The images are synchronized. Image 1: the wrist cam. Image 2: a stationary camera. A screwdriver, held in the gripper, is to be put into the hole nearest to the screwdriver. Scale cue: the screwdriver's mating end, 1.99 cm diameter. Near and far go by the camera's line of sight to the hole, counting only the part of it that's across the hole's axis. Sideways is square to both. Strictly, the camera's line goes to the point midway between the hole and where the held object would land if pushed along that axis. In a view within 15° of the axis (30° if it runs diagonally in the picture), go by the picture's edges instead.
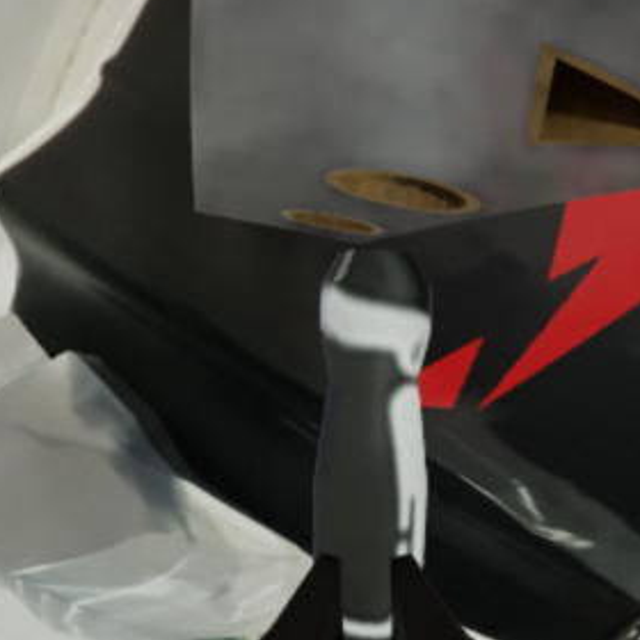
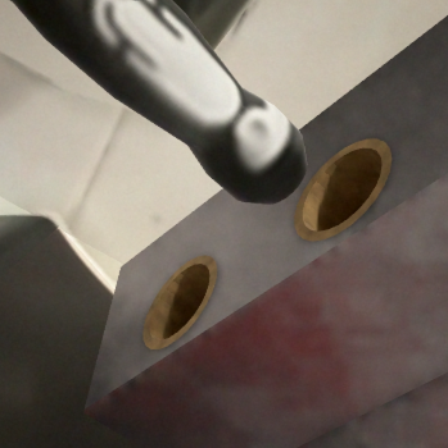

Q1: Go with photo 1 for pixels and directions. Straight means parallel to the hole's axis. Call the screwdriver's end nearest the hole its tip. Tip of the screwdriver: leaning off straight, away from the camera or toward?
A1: Away
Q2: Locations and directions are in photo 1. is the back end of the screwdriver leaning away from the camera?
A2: no
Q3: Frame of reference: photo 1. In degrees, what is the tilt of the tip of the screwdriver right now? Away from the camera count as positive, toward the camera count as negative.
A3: +4°
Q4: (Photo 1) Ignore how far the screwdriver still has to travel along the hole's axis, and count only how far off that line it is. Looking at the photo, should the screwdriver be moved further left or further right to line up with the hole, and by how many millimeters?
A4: Further right, 2.2 mm
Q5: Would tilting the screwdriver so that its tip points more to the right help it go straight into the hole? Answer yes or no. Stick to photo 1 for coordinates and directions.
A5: yes
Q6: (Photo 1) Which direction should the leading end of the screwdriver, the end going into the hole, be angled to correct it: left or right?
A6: right
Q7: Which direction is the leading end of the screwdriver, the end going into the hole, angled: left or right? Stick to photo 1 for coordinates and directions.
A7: left
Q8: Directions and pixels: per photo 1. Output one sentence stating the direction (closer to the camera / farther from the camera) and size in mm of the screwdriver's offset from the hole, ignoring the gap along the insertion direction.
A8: The screwdriver is 7.0 mm farther from the camera.
